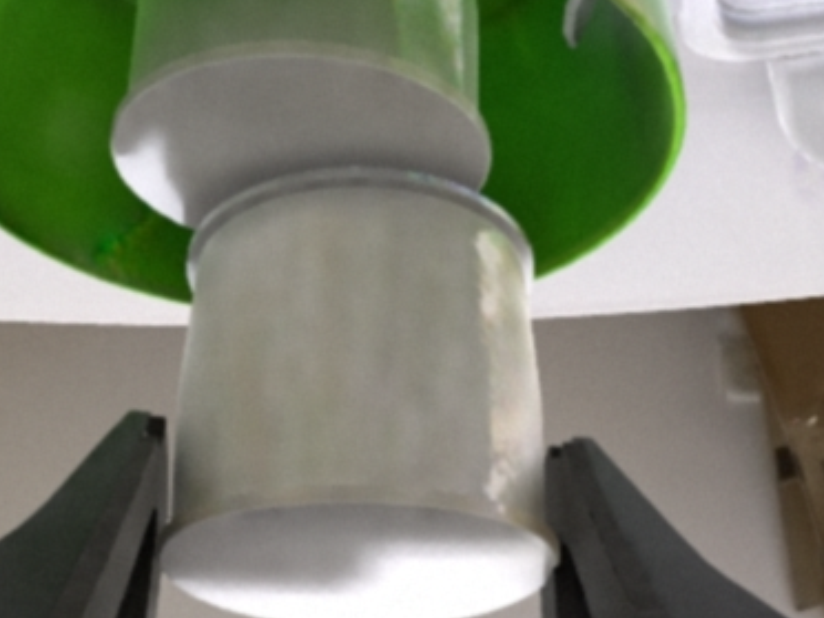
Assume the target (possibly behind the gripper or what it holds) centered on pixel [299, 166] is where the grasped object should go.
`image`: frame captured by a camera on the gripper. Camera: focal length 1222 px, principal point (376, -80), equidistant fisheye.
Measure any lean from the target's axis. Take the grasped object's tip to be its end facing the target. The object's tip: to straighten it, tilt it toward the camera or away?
Toward, by 6.9°.
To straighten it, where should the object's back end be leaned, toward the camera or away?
It should be leaned away from the camera.
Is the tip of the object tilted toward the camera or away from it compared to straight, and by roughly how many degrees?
Away from the camera, 6.9°
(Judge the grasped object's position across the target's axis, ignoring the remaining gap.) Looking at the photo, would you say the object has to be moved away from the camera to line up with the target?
No
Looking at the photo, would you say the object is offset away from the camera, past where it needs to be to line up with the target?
Yes
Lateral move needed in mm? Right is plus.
-9 mm
